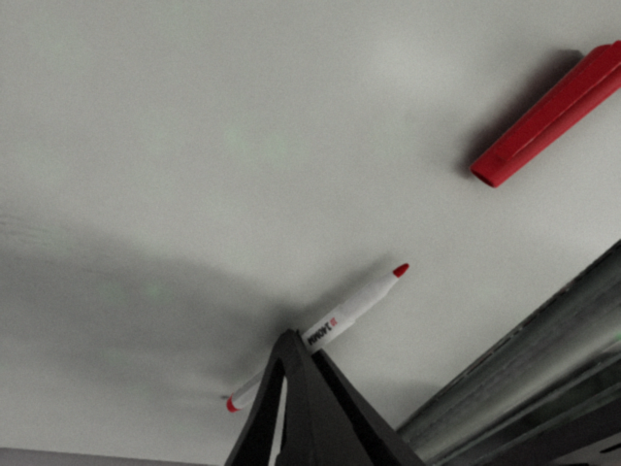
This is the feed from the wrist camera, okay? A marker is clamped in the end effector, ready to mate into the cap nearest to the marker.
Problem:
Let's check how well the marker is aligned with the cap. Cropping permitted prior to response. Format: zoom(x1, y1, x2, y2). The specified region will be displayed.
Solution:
zoom(330, 110, 610, 390)
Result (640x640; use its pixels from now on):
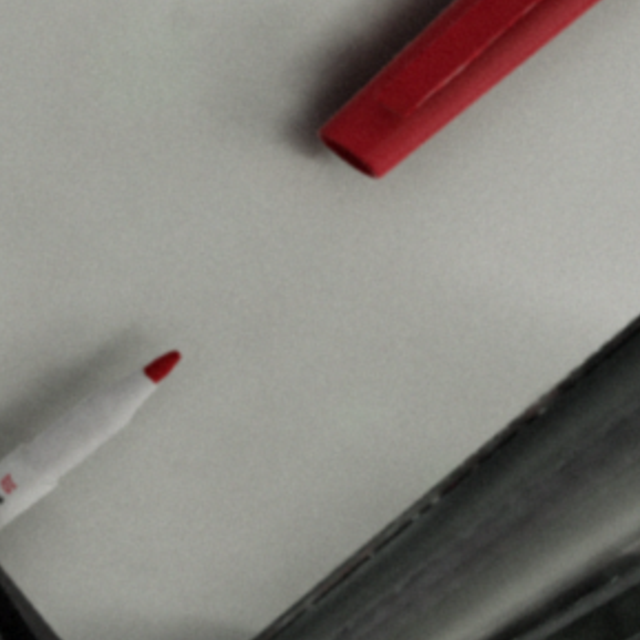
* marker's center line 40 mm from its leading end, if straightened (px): (30, 476)
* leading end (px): (179, 352)
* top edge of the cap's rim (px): (320, 135)
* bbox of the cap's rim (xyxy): [320, 135, 374, 176]
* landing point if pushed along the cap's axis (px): (381, 184)
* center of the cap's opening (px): (346, 155)
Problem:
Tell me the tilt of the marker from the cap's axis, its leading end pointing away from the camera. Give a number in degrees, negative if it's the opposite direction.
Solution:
4
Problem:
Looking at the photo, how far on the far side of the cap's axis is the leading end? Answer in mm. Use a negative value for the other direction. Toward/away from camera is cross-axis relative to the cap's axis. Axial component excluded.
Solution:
1.3
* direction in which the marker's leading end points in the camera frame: [0.64, -0.68, -0.37]
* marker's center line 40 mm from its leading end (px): (23, 477)
